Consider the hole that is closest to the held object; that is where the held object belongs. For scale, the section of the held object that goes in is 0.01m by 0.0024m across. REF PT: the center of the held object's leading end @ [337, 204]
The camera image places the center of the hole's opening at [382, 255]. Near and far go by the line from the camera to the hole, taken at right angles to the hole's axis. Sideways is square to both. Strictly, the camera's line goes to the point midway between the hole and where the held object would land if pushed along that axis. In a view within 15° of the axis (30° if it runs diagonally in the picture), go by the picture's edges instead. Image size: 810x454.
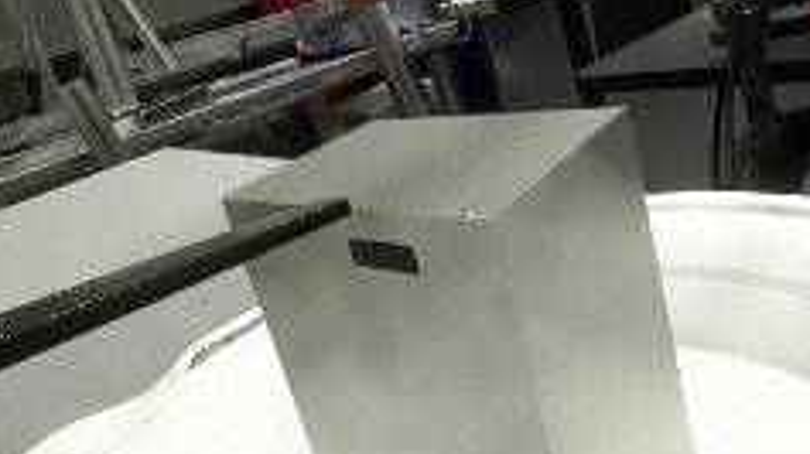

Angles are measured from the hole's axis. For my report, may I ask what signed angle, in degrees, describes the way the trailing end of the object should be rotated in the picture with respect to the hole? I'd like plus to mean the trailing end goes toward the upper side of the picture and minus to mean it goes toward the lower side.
-8°
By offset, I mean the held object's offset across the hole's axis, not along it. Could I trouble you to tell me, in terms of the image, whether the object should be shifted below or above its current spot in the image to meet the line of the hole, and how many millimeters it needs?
Below, 8.2 mm
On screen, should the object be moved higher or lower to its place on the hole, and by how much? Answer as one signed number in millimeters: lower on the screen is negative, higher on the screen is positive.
-8.2 mm
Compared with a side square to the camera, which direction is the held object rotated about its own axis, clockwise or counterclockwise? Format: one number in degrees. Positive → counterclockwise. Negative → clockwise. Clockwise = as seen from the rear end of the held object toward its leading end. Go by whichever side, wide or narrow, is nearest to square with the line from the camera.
-9
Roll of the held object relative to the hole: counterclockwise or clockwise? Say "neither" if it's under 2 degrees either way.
counterclockwise
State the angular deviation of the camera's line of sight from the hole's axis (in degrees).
55
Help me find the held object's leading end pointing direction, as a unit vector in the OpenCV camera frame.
[0.62, -0.19, 0.76]
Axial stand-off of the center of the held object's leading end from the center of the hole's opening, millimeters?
2.4 mm
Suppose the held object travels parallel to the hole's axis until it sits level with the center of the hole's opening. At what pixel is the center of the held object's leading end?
[351, 196]
